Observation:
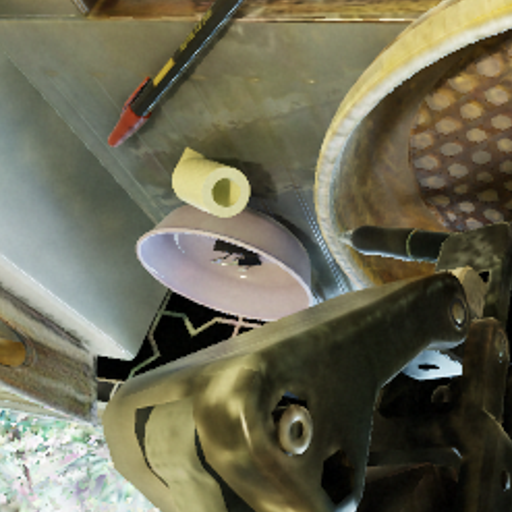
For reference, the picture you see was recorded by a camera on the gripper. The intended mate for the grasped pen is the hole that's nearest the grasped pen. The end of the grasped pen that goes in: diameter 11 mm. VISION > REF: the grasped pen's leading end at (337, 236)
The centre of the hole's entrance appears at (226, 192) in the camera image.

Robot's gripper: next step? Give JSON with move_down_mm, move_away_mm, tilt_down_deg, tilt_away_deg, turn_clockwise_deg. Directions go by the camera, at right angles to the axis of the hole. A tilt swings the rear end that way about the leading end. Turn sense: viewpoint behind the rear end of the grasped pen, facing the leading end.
{"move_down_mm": -0.3, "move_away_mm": 0.2, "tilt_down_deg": 9, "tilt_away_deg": 6, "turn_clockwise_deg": 0}
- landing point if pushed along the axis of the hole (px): (225, 192)
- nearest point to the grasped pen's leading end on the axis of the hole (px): (338, 235)
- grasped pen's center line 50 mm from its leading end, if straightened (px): (425, 270)
